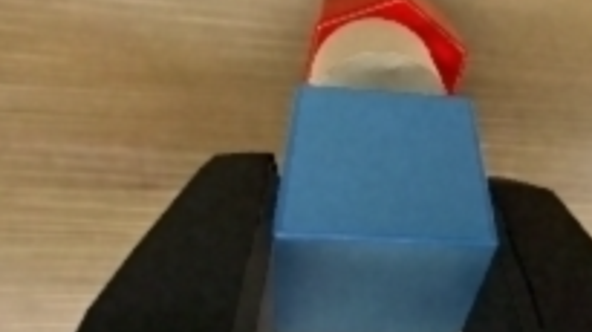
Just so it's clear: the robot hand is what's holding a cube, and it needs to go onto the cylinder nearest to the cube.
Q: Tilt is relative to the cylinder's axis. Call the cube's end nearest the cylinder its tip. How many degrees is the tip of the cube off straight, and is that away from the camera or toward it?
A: 20.6°, toward the camera
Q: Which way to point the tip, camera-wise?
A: Away from the camera.
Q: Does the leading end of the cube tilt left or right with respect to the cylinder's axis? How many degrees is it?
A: 4.7 degrees right
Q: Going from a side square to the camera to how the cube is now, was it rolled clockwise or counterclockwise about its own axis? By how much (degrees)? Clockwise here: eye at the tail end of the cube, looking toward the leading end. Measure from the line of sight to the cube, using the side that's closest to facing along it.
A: 6.4 degrees clockwise
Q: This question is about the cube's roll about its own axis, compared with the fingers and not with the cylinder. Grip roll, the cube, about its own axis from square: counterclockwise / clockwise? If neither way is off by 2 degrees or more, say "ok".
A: ok
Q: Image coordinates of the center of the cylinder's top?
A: (379, 124)
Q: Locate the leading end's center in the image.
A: (377, 147)
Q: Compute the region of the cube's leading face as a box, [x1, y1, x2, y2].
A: [293, 81, 473, 200]
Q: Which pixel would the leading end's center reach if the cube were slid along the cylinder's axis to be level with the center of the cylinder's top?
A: (374, 126)
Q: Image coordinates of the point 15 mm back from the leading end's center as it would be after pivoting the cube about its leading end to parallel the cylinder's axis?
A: (381, 190)
